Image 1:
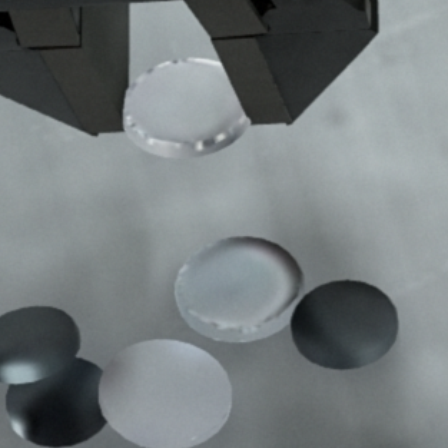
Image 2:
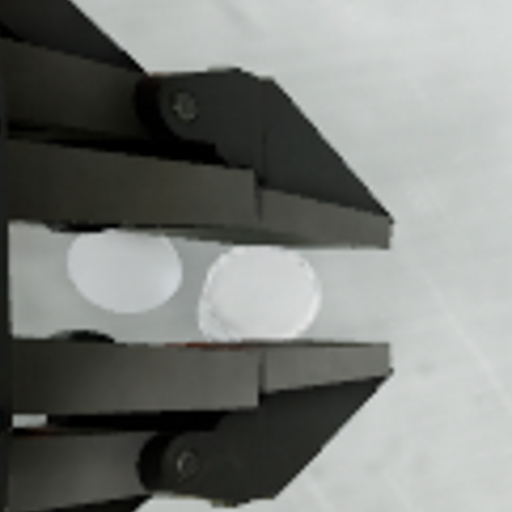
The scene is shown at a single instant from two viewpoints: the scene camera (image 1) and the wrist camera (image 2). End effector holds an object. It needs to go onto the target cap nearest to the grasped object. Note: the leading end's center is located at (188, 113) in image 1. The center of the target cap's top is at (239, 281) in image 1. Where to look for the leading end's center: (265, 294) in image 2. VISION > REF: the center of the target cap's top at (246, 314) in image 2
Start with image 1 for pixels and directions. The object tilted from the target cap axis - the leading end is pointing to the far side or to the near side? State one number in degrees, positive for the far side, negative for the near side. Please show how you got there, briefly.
If it were straight, the object would be seen about 44° from end-on
It's seen about 48° from end-on
Its tail end leans 48 - 44 = 4° to the far side, so its leading end points to the near side
So: -4

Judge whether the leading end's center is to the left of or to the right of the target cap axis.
Left

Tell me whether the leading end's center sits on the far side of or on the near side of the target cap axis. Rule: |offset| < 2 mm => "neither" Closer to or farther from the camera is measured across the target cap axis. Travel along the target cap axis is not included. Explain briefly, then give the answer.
Image 1: leading end at (188, 113), target cap at (239, 281)
Image 2: leading end at (265, 294), target cap at (246, 314)
Let g be the gap along the axis, d the offset away from image 1's camera, and s the offset to the right in image 1
s ≈ -4.4 mm
In image 1 it looks 25.0 mm out along the axis: 0.67 g + 0.75 d = 25.0
In image 2 it looks -4.2 mm out along the axis: 0.21 g - 0.96 d + 0.18 s = -4.2
Solving: g = 26.8 mm, d = 9.4 mm
So: Far side
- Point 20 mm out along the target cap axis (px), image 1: (228, 189)
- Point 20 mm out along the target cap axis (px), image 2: (223, 320)
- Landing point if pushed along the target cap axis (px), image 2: (290, 288)
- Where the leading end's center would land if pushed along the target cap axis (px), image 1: (203, 237)
